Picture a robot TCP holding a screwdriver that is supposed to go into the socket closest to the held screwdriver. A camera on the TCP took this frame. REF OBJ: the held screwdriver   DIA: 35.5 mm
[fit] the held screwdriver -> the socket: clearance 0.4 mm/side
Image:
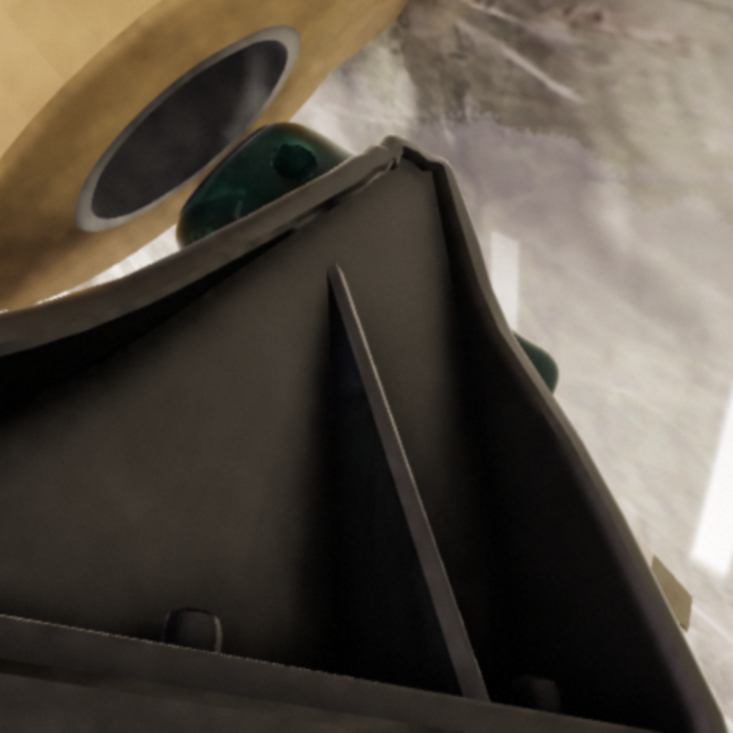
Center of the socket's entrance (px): (193, 132)
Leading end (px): (220, 168)
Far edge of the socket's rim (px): (215, 157)
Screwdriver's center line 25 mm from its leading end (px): (332, 274)
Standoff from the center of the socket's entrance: 3 mm
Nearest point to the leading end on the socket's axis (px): (206, 146)
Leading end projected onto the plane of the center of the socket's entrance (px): (210, 156)
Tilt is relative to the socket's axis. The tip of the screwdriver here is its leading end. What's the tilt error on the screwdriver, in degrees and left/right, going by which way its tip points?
4° left
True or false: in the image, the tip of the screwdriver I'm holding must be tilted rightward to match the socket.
True
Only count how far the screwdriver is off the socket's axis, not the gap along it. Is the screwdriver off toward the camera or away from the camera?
away from the camera
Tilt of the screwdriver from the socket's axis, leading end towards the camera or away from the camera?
Towards
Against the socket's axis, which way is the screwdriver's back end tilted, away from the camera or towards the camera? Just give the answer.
Away
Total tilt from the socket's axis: 7 degrees
